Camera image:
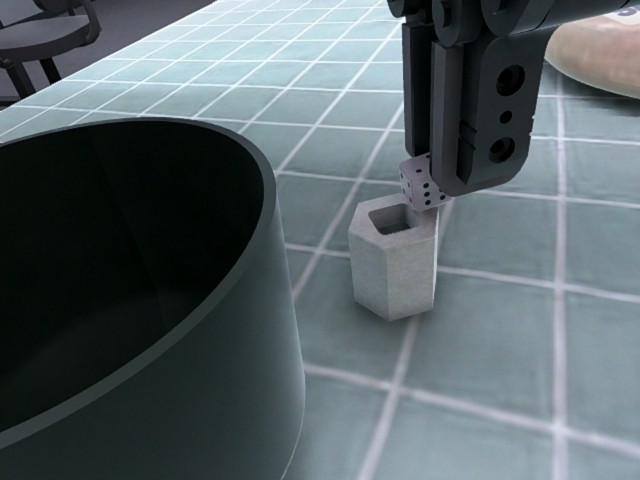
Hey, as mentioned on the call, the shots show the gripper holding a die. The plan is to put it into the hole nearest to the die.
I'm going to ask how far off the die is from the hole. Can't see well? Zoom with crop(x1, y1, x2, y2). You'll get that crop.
crop(320, 120, 500, 300)
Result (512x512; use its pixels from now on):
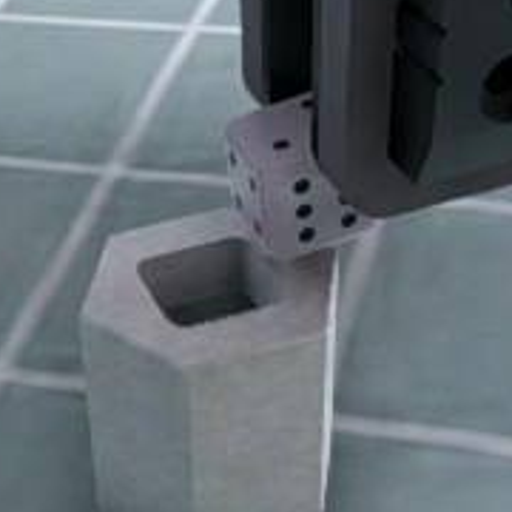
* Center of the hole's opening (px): (210, 280)
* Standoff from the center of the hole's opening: 2.2 mm

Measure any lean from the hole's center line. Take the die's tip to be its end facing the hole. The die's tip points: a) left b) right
b

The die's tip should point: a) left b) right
a
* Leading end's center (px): (305, 222)
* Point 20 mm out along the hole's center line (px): (204, 95)

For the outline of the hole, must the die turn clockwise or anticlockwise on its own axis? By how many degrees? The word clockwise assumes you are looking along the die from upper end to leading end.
1 deg anticlockwise
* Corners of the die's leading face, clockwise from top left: (230, 211), (334, 176), (385, 233), (274, 271)
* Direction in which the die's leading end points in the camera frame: [0.22, 0.75, 0.62]
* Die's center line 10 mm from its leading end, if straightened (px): (307, 133)

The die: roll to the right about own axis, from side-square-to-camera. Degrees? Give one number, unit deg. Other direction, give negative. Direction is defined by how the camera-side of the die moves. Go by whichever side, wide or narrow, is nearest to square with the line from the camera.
20
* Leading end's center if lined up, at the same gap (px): (209, 262)
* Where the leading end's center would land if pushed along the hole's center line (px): (305, 240)

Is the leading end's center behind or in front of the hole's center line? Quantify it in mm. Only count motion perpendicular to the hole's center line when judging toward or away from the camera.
6.6 mm behind

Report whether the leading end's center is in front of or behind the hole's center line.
Behind
